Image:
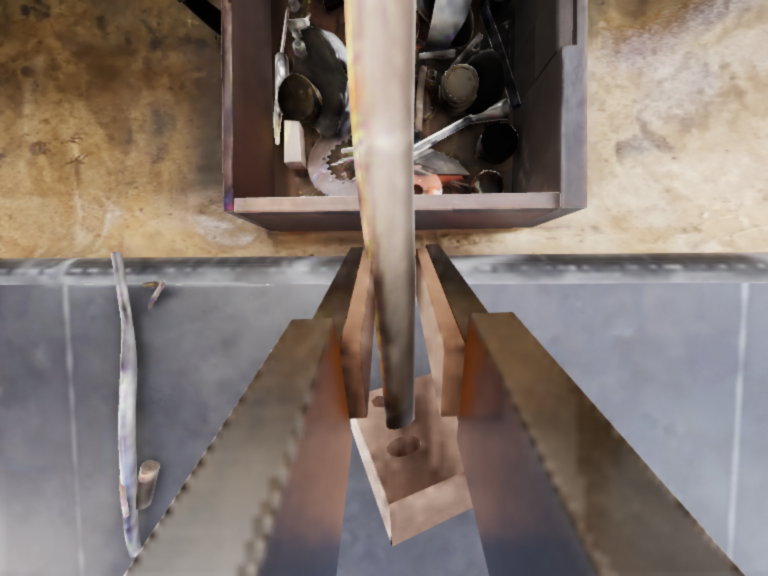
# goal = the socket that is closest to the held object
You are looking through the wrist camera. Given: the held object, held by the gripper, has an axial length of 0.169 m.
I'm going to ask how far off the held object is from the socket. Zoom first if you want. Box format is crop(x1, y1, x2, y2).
crop(360, 340, 520, 500)
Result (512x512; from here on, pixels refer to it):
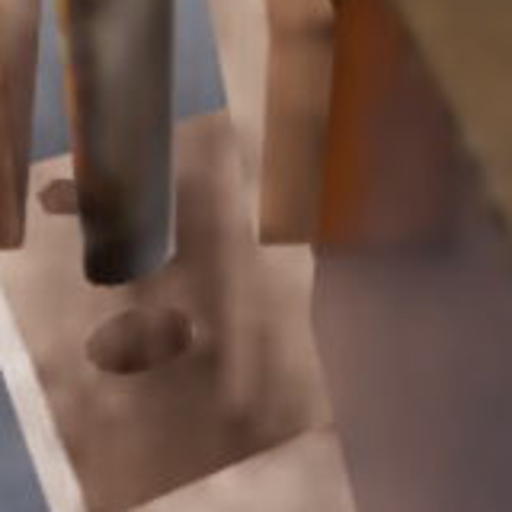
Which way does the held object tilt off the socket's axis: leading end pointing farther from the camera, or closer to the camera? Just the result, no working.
farther
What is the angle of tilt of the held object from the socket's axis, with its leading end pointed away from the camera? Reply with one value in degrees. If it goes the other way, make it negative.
4
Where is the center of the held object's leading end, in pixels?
[129, 269]
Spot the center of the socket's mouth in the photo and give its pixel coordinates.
[140, 338]
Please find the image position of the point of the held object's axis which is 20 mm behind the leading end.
[124, 129]
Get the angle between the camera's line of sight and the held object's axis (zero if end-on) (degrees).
42
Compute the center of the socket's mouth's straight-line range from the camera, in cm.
12.2 cm
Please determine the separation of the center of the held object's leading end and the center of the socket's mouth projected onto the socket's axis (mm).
10
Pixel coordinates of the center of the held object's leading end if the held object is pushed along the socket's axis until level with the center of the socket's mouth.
[132, 338]
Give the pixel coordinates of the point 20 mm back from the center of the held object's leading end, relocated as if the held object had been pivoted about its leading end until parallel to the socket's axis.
[123, 121]
